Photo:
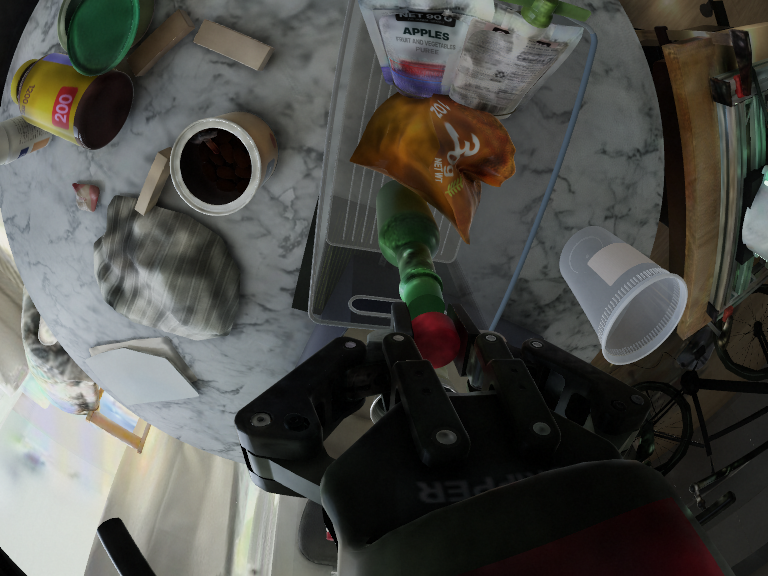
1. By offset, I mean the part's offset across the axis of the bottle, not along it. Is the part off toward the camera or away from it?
toward
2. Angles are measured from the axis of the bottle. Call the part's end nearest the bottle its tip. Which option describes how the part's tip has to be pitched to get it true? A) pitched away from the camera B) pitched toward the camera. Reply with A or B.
B
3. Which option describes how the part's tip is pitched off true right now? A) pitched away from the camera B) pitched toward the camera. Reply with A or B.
A
